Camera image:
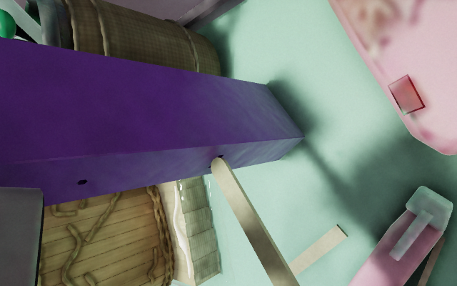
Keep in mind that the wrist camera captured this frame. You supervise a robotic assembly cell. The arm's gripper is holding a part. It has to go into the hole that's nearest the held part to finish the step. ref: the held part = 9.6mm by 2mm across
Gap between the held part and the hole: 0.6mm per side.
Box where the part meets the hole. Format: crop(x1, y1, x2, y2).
crop(190, 130, 300, 240)
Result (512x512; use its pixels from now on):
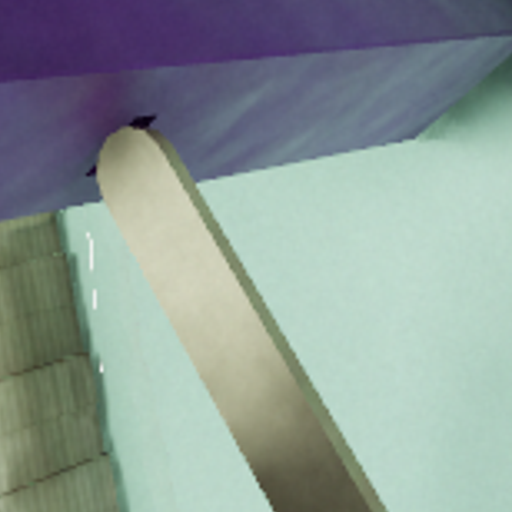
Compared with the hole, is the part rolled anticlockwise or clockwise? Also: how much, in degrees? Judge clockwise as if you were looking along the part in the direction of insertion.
5° clockwise
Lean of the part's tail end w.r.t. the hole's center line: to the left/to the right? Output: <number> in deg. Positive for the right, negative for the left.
+1
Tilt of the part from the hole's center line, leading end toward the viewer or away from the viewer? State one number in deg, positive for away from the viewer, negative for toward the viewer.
0
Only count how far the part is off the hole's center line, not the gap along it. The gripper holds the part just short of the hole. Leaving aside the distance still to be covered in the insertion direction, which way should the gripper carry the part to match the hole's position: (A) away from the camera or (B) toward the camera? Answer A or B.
A
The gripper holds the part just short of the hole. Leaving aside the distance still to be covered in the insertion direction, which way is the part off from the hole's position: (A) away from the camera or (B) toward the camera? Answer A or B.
B
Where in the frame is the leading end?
(115, 134)
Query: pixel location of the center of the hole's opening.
(120, 146)
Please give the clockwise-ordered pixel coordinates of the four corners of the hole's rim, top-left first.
(135, 117), (158, 114), (107, 172), (84, 176)
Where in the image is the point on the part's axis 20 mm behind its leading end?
(212, 305)
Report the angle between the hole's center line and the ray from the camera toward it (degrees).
69
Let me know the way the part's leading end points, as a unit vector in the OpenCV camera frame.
[-0.48, -0.78, 0.40]
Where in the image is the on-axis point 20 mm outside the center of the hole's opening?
(211, 310)
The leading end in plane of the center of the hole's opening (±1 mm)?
Yes
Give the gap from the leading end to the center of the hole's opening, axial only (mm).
0.6
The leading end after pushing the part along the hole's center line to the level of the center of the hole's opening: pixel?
(113, 129)
